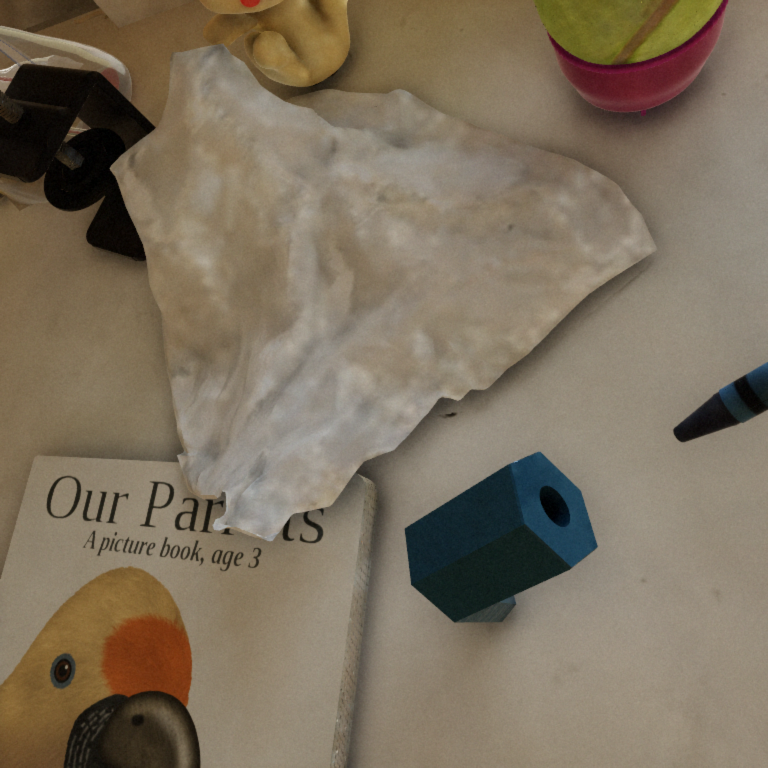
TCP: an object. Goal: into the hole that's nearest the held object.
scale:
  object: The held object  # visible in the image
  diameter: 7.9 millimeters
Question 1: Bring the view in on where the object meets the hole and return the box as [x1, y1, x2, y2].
[478, 230, 768, 520]
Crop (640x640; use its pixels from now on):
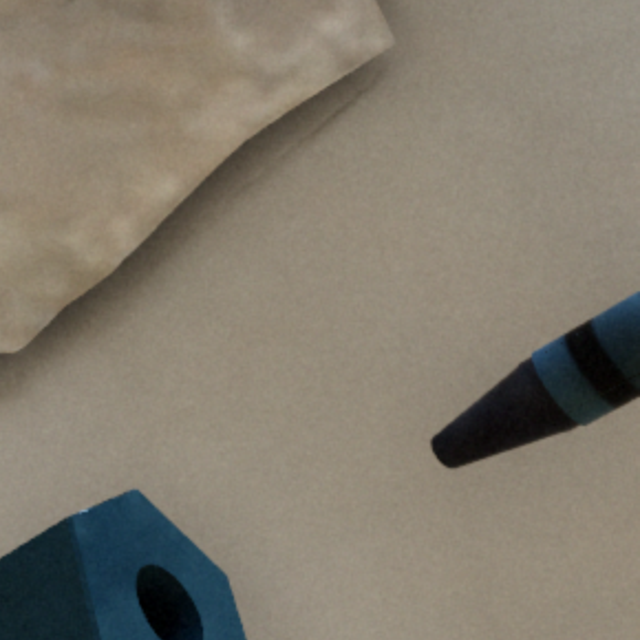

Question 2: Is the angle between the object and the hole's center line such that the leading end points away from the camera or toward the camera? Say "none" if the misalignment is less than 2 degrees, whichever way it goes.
none

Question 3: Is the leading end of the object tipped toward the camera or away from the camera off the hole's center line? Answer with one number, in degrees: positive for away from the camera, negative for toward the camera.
-1

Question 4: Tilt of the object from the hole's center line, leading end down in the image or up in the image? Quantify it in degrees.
Down, 1 degree

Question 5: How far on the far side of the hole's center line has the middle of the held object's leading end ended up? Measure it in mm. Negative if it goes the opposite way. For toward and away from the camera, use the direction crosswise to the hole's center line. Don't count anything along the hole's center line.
8.5
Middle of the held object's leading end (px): x=439, y=455
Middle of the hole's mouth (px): x=169, y=609
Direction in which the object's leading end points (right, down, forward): [-0.62, 0.53, 0.58]
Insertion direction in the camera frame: [-0.62, 0.52, 0.59]
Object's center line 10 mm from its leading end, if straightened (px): x=535, y=403
